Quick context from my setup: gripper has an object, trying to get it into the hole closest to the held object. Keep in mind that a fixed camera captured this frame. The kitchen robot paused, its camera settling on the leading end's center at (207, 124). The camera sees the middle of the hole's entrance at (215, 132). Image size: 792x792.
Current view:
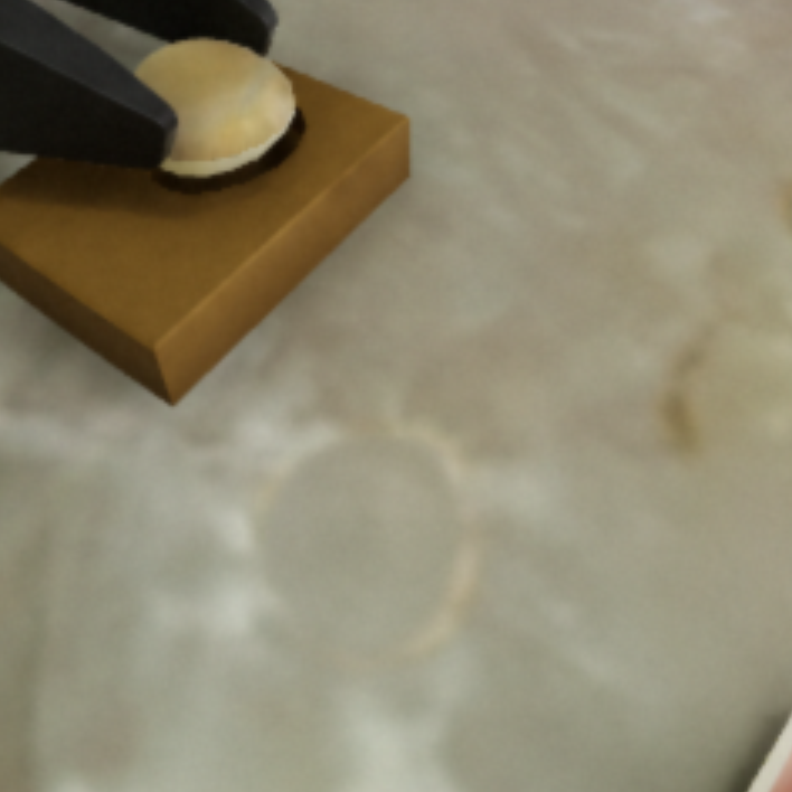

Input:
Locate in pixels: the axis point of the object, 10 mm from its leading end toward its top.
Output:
(206, 76)

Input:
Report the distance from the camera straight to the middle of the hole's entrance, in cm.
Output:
16.2 cm

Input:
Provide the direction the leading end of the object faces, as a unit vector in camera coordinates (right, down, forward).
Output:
[-0.17, 0.72, 0.67]

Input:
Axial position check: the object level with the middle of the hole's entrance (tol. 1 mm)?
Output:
No

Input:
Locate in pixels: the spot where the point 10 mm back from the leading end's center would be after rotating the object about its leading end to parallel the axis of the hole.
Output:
(199, 74)

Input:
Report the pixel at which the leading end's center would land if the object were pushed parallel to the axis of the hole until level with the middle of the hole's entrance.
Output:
(212, 155)

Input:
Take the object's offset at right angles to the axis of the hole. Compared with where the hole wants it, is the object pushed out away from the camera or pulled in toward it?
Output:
Pulled in

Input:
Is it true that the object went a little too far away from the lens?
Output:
No

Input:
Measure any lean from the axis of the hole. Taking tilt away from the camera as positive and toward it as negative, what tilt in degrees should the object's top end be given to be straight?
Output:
+5°

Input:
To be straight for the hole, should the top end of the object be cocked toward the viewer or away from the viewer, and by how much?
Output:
Away from the viewer, 5°

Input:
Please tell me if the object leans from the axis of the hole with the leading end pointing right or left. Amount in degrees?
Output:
7° left

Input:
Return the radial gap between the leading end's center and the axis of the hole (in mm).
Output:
6
